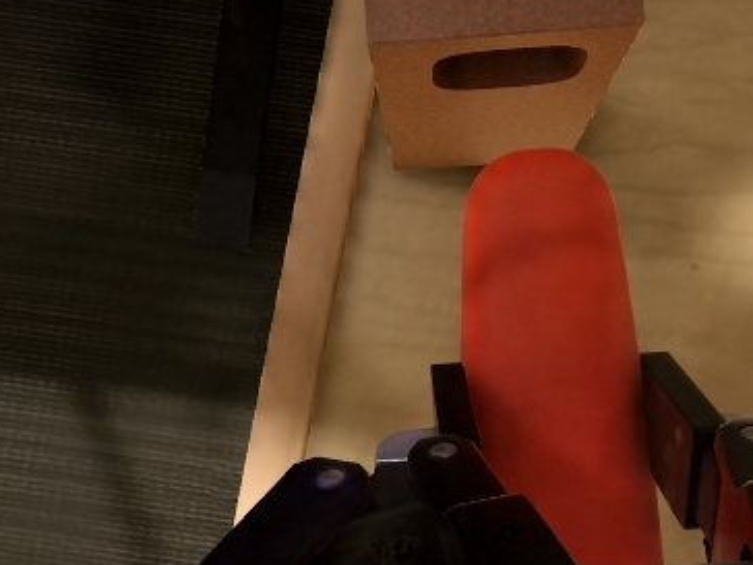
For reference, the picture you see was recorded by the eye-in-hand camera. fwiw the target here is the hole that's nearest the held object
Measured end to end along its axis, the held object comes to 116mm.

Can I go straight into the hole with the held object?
No. Swing the held object's back end 3 deg away from the camera, pivoting on its leading end. Shift the held object 4.2 mm left and 2.2 mm away from the camera. Then slide it straight in.
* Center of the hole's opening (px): x=508, y=69
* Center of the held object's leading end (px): x=532, y=155
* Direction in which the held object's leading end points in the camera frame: [-0.06, -1.00, 0.08]
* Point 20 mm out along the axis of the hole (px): x=514, y=154
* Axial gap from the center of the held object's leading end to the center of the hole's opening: 21.3 mm
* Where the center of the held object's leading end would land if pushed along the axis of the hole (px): x=526, y=63
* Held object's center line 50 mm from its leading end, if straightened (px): x=547, y=373
